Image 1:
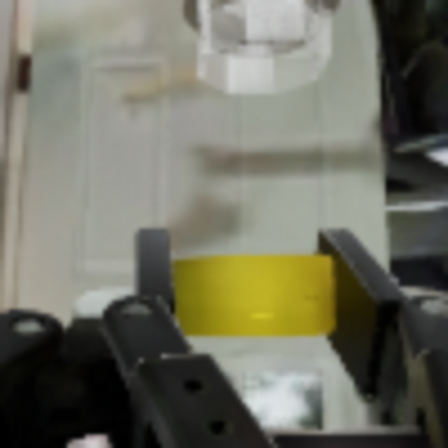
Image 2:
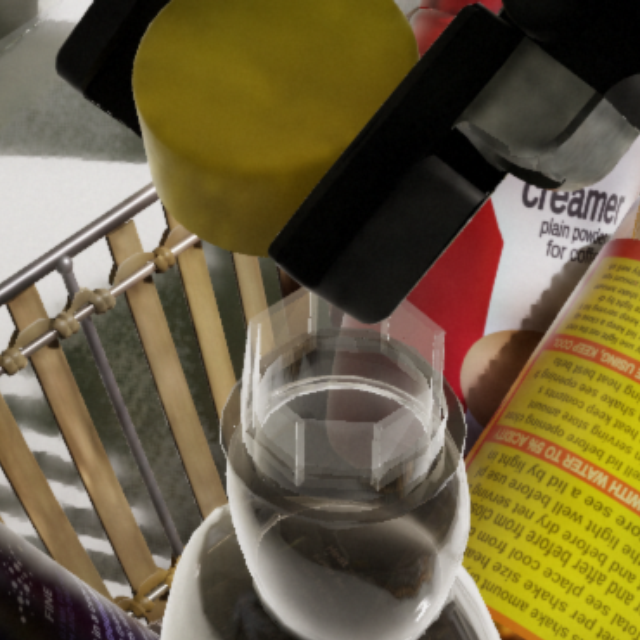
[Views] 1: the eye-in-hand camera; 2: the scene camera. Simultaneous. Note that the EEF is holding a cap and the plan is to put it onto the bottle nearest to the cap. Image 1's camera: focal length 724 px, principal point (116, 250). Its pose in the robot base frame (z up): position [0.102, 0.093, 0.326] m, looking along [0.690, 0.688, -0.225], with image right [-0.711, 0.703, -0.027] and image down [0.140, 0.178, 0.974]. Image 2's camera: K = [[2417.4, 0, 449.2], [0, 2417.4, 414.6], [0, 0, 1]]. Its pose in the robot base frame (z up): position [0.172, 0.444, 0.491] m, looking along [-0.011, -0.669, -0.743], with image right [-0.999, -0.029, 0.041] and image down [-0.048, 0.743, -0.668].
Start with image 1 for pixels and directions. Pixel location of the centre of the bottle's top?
(262, 67)

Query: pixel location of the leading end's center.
(250, 259)

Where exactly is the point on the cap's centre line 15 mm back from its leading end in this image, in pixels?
(252, 328)

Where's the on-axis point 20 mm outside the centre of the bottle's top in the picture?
(264, 153)

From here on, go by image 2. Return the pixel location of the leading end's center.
(288, 148)

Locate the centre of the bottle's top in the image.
(344, 353)

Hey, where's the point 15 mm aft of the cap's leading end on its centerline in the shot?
(276, 65)

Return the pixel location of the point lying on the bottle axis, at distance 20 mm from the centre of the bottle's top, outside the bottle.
(346, 248)

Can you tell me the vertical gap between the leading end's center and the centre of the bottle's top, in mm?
41.2 mm

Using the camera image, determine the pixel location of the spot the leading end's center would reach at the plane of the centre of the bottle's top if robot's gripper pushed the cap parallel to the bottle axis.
(291, 376)

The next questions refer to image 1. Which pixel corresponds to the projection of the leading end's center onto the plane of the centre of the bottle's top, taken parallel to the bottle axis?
(247, 84)

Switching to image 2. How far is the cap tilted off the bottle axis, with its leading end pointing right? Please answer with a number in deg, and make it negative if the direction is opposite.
5

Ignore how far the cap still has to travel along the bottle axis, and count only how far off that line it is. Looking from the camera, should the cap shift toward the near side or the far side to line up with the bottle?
Far side

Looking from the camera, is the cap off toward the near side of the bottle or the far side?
Near side

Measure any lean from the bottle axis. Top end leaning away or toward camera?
toward
